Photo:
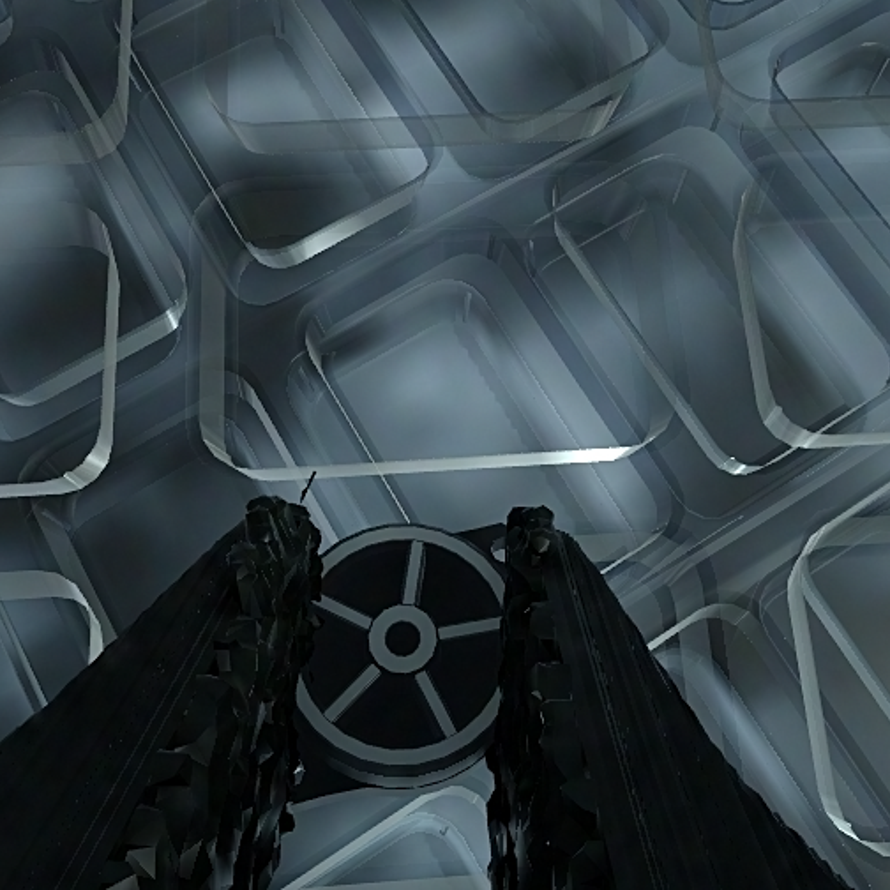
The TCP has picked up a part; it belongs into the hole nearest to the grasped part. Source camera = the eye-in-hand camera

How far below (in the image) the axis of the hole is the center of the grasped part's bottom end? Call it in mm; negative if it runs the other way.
-3
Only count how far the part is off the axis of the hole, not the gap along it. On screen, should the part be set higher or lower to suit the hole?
lower
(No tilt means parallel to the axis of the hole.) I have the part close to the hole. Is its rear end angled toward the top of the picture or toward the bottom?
Top
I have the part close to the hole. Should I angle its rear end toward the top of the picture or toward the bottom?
Bottom
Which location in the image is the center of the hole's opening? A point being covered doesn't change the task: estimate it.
(457, 709)
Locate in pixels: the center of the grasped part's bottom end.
(402, 665)
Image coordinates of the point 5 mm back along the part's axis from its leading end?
(402, 645)
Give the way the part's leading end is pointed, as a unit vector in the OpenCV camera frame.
[-0.05, 0.58, 0.81]
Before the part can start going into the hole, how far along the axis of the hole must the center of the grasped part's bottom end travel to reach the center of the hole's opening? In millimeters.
Can't tell exactly when looking along the axis: roughly 1 to 13 mm. A side view would settle it.
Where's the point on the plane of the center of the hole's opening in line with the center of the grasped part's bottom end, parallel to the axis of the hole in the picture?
(403, 668)
